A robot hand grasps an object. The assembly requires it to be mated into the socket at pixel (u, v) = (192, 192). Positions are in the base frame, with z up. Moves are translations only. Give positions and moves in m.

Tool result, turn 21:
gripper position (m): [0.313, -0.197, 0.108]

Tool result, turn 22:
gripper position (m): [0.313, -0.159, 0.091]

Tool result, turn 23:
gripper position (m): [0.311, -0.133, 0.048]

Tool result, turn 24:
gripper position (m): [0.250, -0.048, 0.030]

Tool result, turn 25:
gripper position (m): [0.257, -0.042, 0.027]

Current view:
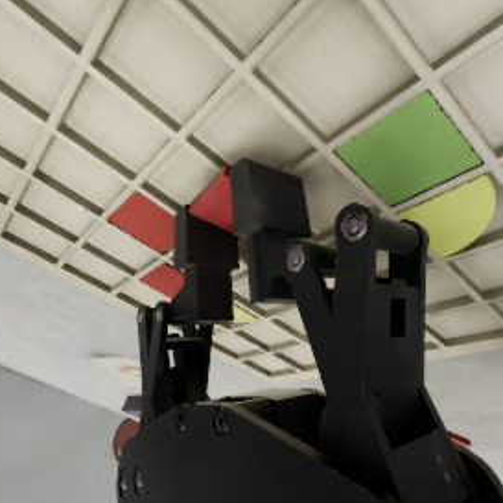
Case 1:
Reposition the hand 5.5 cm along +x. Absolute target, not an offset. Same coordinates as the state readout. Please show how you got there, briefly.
Now at [0.257, -0.042, 0.027]
Move by [0.055, 0.000, 0.000]
x: 0.257 + 0.055 = 0.312
y: -0.042 + 0.000 = -0.042
z: 0.027 + 0.000 = 0.027
Answer: [0.312, -0.042, 0.027]
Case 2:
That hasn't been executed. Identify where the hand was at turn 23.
[0.311, -0.133, 0.048]
